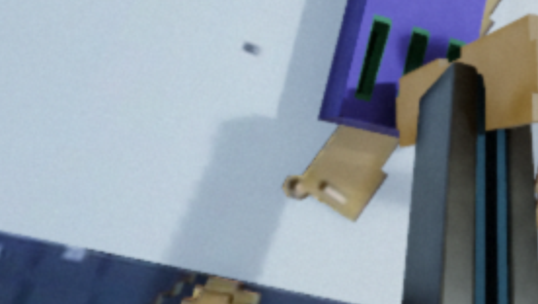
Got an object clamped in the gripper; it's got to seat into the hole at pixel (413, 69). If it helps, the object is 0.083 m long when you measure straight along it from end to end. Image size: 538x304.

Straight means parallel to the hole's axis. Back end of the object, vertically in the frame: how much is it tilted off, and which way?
3.4°, up
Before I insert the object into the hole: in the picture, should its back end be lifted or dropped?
Dropped
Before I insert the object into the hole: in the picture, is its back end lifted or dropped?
Lifted
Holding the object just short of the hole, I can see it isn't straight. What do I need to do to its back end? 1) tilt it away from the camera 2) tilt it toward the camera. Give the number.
2
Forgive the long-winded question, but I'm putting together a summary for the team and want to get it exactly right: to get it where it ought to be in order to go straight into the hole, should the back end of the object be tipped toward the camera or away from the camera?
Toward
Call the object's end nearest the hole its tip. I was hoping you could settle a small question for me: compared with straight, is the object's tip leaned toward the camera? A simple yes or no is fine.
Yes
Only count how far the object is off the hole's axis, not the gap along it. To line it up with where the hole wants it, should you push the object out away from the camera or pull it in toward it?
Push out
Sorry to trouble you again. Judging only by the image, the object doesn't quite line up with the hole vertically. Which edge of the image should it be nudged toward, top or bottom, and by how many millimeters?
Top, 12.5 mm
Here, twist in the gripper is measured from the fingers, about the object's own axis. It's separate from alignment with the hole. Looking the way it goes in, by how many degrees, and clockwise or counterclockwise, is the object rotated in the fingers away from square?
It's rotated 11.8° counterclockwise away from square.
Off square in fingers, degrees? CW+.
-11.8°
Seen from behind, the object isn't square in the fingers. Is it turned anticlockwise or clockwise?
anticlockwise
